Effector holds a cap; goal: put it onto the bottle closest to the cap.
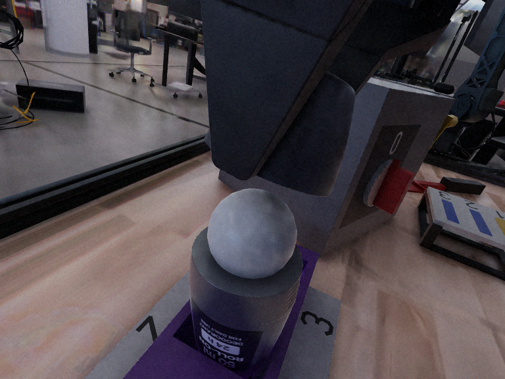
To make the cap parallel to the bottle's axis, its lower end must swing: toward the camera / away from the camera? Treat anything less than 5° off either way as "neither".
Away

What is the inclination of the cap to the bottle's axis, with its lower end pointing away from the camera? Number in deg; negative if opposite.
-11

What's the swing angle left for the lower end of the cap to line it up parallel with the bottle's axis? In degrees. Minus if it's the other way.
-10

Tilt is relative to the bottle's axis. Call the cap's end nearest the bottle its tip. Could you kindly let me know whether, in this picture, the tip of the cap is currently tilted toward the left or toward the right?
The tip is tilted toward the left.

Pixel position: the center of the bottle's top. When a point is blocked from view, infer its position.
(261, 195)

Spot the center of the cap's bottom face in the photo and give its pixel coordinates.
(267, 164)

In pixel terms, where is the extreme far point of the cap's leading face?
(268, 154)

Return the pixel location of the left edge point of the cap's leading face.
(206, 137)

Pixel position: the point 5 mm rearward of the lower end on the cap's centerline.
(273, 150)

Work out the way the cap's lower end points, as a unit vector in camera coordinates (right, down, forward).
[-0.39, 0.88, 0.27]

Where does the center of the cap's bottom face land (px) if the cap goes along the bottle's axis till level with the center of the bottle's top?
(260, 194)
